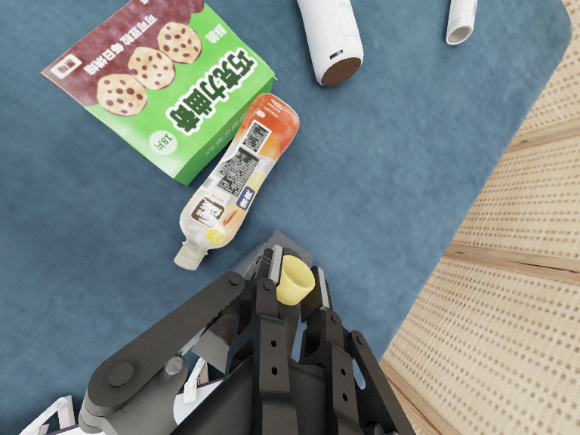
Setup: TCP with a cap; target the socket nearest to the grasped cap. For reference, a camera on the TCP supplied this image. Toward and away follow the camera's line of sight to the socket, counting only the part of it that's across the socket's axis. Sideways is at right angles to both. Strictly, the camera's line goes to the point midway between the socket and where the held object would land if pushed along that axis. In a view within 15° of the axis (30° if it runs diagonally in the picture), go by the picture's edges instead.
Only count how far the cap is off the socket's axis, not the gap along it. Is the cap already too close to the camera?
No
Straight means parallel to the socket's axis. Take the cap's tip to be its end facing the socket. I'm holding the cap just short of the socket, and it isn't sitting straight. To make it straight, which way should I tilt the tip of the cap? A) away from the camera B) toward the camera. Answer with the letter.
A
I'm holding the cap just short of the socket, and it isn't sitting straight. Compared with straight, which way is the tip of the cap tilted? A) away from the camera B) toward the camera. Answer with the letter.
B
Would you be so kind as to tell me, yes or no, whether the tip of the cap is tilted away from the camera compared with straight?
No
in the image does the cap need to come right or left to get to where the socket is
right
